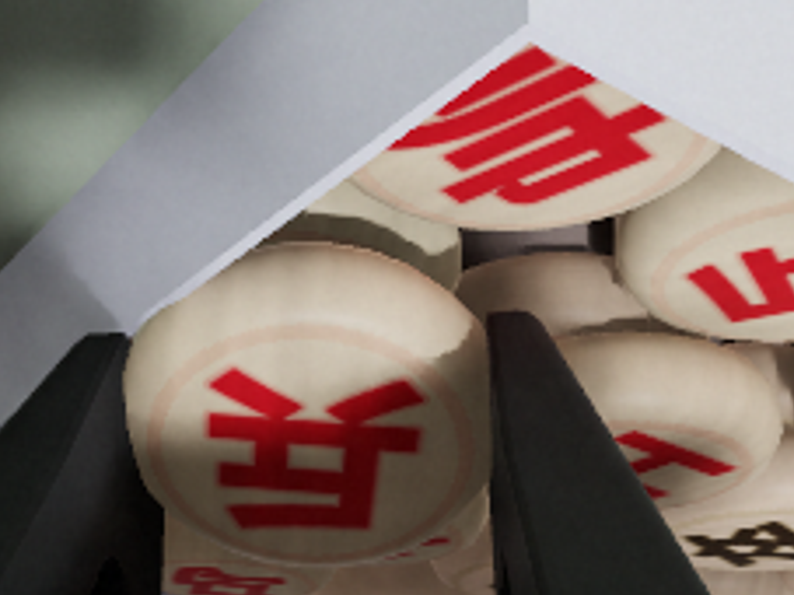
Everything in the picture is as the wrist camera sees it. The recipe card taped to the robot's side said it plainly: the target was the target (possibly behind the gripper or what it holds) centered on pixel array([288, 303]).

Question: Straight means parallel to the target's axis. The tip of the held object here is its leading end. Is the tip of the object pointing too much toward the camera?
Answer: No
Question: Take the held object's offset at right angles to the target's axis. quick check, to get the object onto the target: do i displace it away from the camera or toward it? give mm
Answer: away from the camera, 4.5 mm
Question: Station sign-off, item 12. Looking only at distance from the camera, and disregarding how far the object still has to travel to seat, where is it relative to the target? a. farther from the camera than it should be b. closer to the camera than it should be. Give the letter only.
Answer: b
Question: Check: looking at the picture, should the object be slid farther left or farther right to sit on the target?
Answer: Farther left
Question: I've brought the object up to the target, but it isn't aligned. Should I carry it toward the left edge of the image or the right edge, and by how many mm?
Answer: The left edge, 2.3 mm
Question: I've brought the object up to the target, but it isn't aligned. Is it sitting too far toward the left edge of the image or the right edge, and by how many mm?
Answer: The right edge, 2.3 mm
